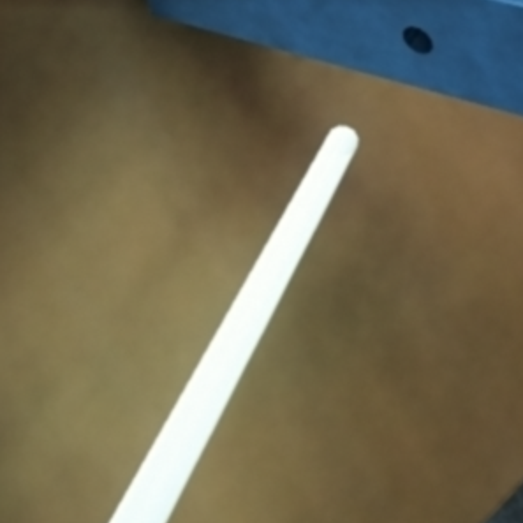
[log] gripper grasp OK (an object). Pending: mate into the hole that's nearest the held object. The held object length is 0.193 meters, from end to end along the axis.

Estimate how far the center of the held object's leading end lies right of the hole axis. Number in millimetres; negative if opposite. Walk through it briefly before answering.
Leading end at (342, 140), hole at (417, 40)
Gap along the axis ≈ 28.2 mm
Pushed straight in, it lands at (418, 42)
Its miss has a component of 1.9 px right
Scale that way ≈ 5.13 px/mm
Offset = 1.9 / 5.13 = 0.4 mm
So: 0.4
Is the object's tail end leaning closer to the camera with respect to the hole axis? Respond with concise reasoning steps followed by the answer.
If it were straight, the object would be seen about 57° from end-on
It's seen about 24° from end-on
Its tail end leans 57 - 24 = 33° closer to the camera, so its leading end points farther from the camera
So: Yes
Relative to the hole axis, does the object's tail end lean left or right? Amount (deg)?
Right, 4°
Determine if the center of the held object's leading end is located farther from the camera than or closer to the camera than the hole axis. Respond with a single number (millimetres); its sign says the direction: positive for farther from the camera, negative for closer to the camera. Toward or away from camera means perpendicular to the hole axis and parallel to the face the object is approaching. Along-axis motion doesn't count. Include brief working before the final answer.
Leading end at (342, 140), hole at (417, 40)
Gap along the axis ≈ 28.2 mm
Pushed straight in, it lands at (418, 42)
Its miss has a component of 1.1 px farther from the camera
Scale that way ≈ 3.25 px/mm
Offset = 1.1 / 3.25 = 0.3 mm
So: 0.3
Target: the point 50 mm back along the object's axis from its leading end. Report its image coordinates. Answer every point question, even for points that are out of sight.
(279, 258)
